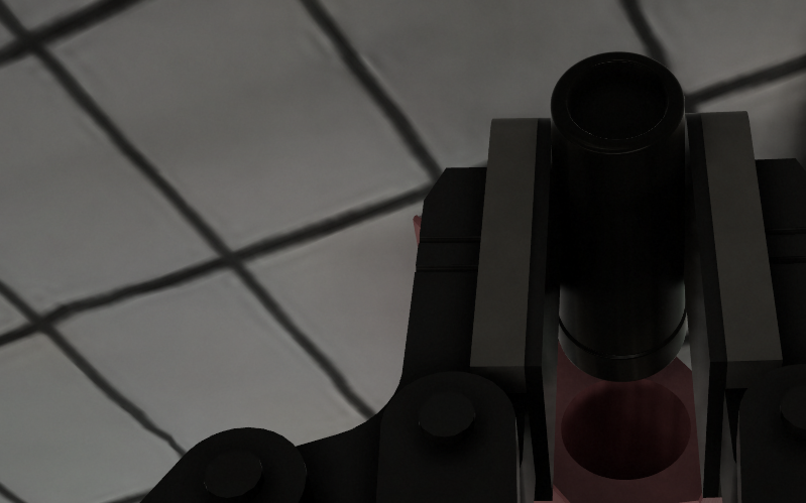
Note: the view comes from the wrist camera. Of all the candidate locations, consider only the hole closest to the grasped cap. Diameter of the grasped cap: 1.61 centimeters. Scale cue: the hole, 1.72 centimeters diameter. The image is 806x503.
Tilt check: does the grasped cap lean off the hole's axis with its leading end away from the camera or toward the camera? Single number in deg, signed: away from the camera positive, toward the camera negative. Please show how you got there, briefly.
If it were straight, the grasped cap would be seen about 42° from end-on
It's seen about 32° from end-on
Its back end leans 42 - 32 = 10° toward the camera, so its leading end points away from the camera
Answer: 10
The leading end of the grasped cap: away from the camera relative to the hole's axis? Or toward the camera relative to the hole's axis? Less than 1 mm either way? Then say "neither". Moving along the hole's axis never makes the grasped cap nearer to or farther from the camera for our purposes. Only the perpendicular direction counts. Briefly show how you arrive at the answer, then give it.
Leading end at [621, 328], hole at [625, 426]
Gap along the axis ≈ 16.5 mm
Pushed straight in, it lands at [624, 410]
Its miss has a component of 16.1 px away from the camera
Scale that way ≈ 5.92 px/mm
Offset = 16.1 / 5.92 = 2.7 mm
Answer: away
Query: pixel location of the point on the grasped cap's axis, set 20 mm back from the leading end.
[619, 235]
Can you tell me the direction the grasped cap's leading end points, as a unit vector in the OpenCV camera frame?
[0.05, 0.55, 0.83]
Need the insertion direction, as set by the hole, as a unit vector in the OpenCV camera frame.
[0.06, 0.68, 0.73]
